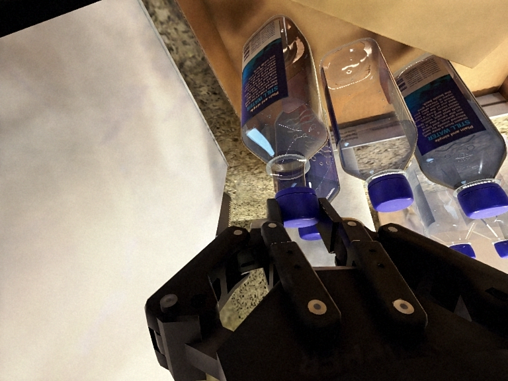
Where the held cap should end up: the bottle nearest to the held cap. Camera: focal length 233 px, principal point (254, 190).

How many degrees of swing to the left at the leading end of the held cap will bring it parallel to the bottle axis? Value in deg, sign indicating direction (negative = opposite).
0
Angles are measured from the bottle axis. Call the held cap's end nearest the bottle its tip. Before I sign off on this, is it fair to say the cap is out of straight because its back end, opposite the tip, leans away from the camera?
Yes
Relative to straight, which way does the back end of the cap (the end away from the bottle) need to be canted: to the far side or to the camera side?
Camera side
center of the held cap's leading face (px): (295, 193)
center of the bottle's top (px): (289, 189)
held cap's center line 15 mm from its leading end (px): (297, 214)
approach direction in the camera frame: [-0.01, -0.87, 0.48]
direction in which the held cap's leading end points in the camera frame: [-0.03, -0.93, 0.36]
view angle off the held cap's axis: 70 degrees
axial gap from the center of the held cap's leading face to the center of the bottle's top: 4 mm
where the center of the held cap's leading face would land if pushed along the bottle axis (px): (294, 188)
